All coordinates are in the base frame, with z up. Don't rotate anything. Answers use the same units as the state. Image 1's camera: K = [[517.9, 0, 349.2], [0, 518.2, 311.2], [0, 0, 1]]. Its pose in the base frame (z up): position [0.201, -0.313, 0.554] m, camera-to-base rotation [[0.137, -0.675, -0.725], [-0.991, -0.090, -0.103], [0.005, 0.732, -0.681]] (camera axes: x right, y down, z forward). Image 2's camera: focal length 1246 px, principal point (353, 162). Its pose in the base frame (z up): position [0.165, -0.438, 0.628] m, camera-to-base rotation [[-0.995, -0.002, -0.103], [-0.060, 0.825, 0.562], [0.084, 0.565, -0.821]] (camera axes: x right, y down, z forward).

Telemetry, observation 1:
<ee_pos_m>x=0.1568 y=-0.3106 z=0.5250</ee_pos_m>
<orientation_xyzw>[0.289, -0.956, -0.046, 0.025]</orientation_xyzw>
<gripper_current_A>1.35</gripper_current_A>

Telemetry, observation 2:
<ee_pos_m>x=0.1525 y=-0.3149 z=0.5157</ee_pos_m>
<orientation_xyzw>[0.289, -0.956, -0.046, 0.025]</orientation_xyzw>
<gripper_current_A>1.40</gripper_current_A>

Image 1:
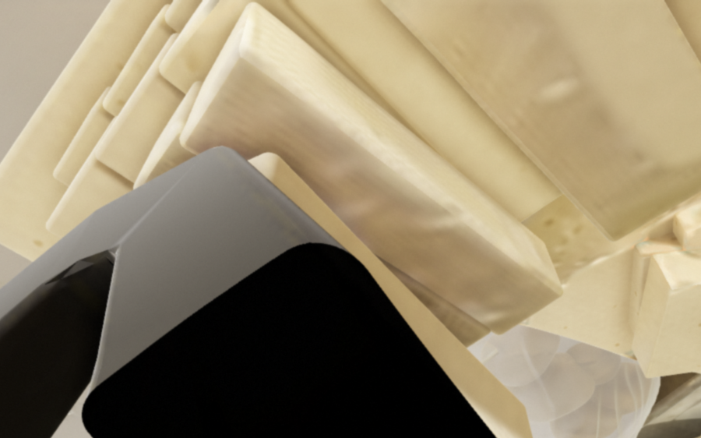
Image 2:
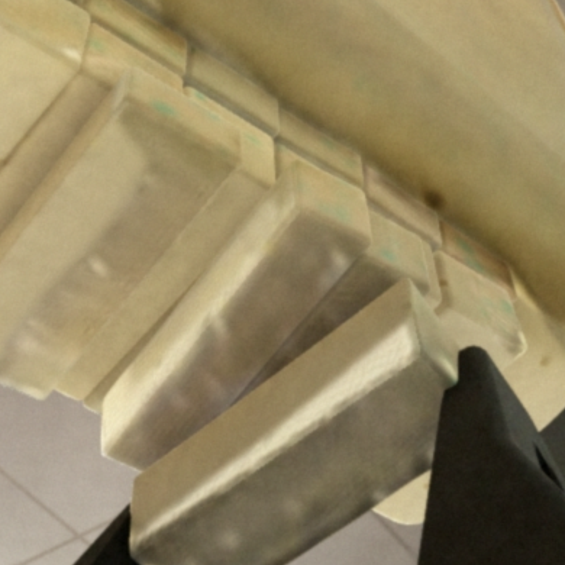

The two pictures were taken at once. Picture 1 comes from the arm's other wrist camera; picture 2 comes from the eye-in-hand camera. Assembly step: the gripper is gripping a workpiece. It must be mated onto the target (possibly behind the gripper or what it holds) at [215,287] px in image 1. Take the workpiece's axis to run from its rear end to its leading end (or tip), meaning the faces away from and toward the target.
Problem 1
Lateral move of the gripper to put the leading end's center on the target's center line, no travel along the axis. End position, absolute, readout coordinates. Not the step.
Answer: x=0.1377 y=-0.2945 z=0.5157
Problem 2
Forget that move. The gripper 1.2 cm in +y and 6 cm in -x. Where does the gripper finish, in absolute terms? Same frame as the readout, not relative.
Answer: x=0.0925 y=-0.3029 z=0.5157
